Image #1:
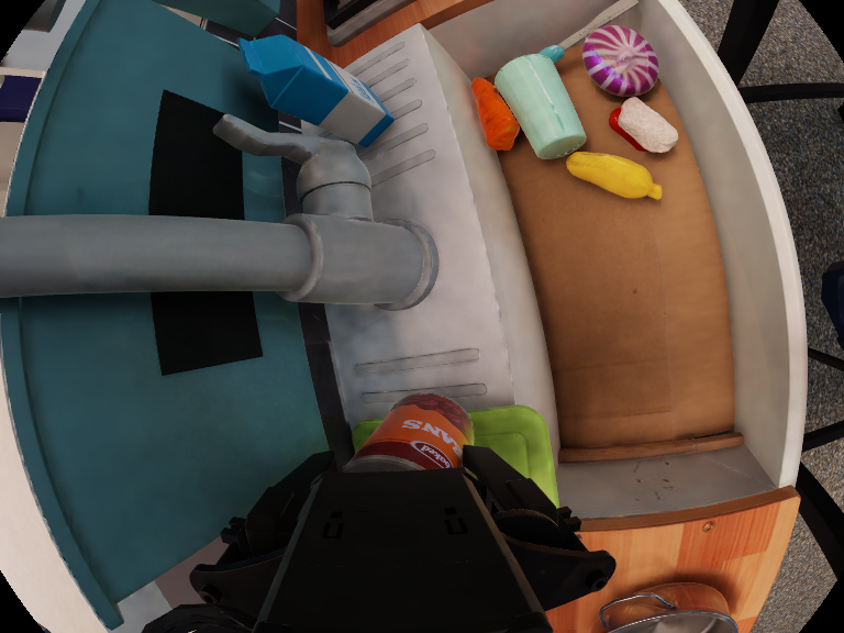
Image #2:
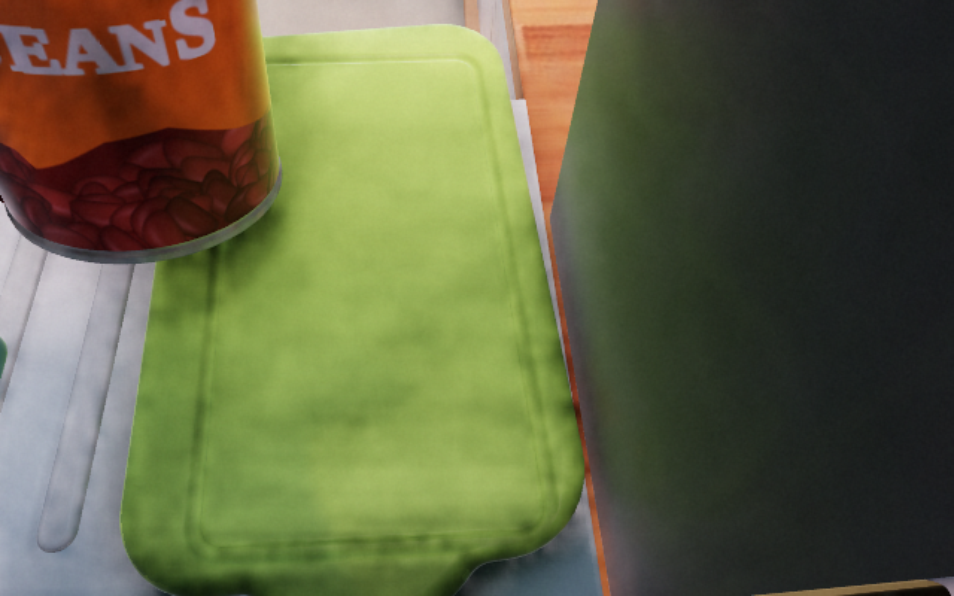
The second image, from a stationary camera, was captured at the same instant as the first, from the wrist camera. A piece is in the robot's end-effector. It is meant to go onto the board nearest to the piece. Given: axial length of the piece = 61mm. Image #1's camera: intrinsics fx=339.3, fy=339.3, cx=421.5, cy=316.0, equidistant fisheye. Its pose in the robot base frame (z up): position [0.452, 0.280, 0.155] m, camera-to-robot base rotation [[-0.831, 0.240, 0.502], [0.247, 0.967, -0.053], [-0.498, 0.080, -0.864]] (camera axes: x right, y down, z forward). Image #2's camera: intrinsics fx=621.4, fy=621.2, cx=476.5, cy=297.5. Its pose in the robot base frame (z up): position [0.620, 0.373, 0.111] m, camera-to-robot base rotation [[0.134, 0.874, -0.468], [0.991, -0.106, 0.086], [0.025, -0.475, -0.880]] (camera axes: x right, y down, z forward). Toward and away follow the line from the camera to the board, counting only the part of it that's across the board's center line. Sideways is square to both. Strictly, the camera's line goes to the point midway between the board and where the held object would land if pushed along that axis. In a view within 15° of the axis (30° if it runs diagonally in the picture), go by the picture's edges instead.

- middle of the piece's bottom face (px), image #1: (429, 433)
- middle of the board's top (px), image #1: (435, 482)
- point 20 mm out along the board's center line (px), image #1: (417, 500)
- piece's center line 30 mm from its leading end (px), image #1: (414, 465)
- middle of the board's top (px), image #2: (352, 249)
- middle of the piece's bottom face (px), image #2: (153, 181)
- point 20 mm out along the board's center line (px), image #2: (334, 182)
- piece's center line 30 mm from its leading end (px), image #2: (100, 10)
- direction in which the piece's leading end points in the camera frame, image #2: [-0.11, 0.69, 0.71]
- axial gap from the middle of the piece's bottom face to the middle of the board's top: 10.5 mm
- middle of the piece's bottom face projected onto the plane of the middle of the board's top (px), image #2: (177, 216)
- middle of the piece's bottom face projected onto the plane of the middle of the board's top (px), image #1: (439, 426)
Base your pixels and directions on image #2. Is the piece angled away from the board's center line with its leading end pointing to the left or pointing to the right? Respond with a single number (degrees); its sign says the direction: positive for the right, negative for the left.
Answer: -12.2
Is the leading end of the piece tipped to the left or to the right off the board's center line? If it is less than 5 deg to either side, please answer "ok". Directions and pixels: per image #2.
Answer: left
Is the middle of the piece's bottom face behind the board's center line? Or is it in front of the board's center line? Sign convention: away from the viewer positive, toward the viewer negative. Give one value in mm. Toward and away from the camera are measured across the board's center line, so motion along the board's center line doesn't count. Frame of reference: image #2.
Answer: +23.3
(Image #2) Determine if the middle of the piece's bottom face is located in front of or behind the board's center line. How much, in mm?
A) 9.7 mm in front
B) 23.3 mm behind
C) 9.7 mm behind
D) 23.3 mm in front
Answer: B
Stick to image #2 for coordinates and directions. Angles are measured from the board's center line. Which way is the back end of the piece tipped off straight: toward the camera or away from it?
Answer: The back end is tipped away from the camera.
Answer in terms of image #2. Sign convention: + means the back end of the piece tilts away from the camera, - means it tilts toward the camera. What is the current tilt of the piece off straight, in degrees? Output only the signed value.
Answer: +11.5
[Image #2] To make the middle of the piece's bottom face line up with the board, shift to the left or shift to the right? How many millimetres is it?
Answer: right, 26.6 mm
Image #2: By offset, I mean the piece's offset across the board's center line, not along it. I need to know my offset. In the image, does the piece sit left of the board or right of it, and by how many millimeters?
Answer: Left of it, 26.6 mm
